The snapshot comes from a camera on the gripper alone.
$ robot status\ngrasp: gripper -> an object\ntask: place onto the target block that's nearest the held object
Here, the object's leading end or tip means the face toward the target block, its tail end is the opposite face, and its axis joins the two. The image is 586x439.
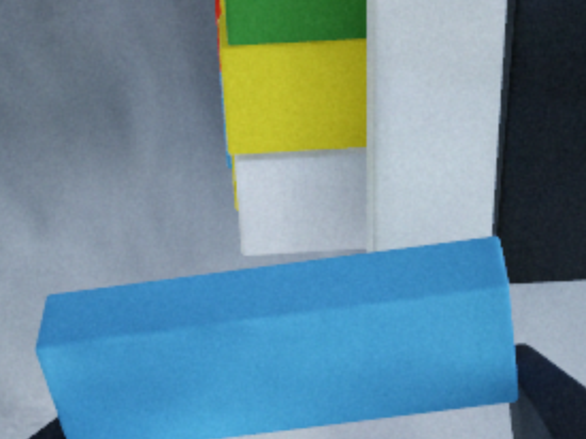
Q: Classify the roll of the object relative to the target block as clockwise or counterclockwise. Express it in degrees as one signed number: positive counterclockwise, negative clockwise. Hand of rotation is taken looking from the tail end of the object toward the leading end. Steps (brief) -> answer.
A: Across its leading end, its midline runs from [64, 348] to [504, 291]
Matched to the target block, that would run from [59, 329] to [504, 311]
So it's rolled about 6° counterclockwise
Answer: 6

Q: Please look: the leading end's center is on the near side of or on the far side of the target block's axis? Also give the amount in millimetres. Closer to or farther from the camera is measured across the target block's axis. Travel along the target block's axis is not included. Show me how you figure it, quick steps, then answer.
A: Leading end at [282, 320], target block at [295, 100]
Gap along the axis ≈ 39.1 mm
Pushed straight on, it lands at [266, 142]
Its miss has a component of 39.3 px to the far side
Scale that way ≈ 6.5 px/mm
Offset = 39.3 / 6.5 = 6.0 mm
Answer: 6.0 mm to the far side

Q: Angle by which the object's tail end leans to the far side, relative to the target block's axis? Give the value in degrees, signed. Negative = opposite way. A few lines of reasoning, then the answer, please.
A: Leading end at [282, 320]
10 mm back along its center line: [281, 376]
If it were straight, that would be at [287, 376]
The difference has a component of 1.2 px to the near side
At about 6.96 px/mm, that's 1.2 / 6.96 = 0.2 mm
Its tail end leans asin(0.2 / 10) = 1° that way, so its leading end points to the far side
Answer: -1

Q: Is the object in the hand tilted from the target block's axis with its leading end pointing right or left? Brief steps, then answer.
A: Leading end at [282, 320]
10 mm back along its center line: [281, 376]
If it were straight, that would be at [287, 376]
The difference has a component of 5.3 px left
At about 9.16 px/mm, that's 5.3 / 9.16 = 0.6 mm
Its tail end leans asin(0.6 / 10) = 3° that way, so its leading end points right
Answer: right
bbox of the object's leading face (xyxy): [45, 232, 508, 401]
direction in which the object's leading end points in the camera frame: [-0.04, -0.62, 0.78]
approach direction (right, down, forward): [-0.10, -0.63, 0.77]
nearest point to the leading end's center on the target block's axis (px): [316, 274]
